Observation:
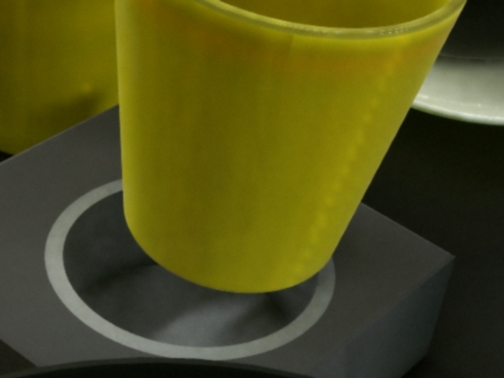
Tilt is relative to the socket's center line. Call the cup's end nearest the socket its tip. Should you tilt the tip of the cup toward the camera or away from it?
toward

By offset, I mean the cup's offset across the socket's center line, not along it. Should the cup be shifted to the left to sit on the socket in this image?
Yes

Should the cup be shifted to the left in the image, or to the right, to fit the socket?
It should be shifted to the left.

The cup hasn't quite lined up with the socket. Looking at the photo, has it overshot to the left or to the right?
It has overshot to the right.

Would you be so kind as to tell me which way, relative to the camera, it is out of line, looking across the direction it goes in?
Away from the camera

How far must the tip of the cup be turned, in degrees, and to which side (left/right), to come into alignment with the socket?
3.4 degrees, right
